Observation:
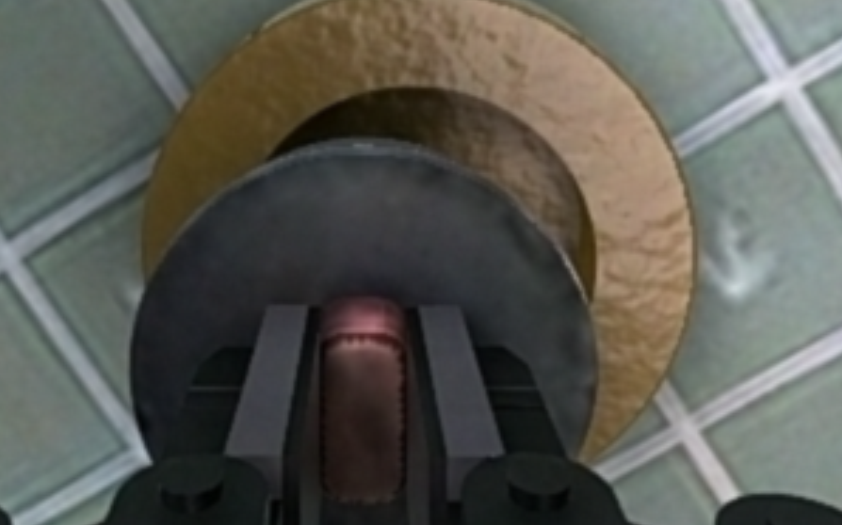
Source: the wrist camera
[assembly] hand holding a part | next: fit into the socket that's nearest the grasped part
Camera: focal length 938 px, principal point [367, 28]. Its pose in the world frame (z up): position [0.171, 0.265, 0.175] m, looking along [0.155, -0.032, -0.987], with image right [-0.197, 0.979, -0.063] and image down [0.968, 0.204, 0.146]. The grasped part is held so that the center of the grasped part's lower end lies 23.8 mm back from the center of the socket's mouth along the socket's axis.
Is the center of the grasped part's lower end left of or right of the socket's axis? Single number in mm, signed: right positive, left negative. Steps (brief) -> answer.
Leading end at [364, 318], socket at [414, 262]
Gap along the axis ≈ 23.8 mm
Pushed straight in, it lands at [373, 255]
Its miss has a component of 41.1 px left
Scale that way ≈ 5.83 px/mm
Offset = 41.1 / 5.83 = 7.0 mm
Answer: -7.0
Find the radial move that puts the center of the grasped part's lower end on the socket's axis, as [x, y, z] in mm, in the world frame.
[-0.3, 7.1, 0.0]
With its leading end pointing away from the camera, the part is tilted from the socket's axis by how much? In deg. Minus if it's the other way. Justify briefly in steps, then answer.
If it were straight, the part would be seen about 26° from end-on
It's seen about 26° from end-on
Its rear end leans 26 - 26 = 0°
Answer: 0
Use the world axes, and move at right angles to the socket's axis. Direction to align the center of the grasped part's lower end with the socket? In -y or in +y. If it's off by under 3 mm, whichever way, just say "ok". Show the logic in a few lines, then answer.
Move right ≈ 7.0 mm, along [-0.12, 0.99, 0.00]
Move away from the camera ≈ 0.6 mm, along [0.99, 0.12, 0.00]
y: 7.0 × 0.99 + 0.6 × 0.12 = 7.0 mm
Answer: +y
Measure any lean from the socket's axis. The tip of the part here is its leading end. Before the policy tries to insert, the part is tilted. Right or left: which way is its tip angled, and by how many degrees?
Left, 4 degrees
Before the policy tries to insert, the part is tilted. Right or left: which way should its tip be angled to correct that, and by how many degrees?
Right, 4 degrees
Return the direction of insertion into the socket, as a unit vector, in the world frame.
[0.00, 0.00, -1.00]
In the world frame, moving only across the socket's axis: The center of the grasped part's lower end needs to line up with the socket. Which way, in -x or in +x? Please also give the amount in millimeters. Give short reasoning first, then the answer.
Move right ≈ 7.0 mm, along [-0.12, 0.99, 0.00]
Move away from the camera ≈ 0.6 mm, along [0.99, 0.12, 0.00]
x: 7.0 × -0.12 + 0.6 × 0.99 = -0.2 mm
Answer: -x, 0.2 mm
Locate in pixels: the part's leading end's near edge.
[379, 136]
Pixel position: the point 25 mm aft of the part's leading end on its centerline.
[363, 414]
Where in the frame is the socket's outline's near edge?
[430, 86]
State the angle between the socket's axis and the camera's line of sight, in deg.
22°
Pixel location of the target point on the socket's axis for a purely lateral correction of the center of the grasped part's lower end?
[411, 326]
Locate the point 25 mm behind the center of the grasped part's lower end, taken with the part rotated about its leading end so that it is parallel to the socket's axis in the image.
[350, 411]
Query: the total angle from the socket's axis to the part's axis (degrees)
4°
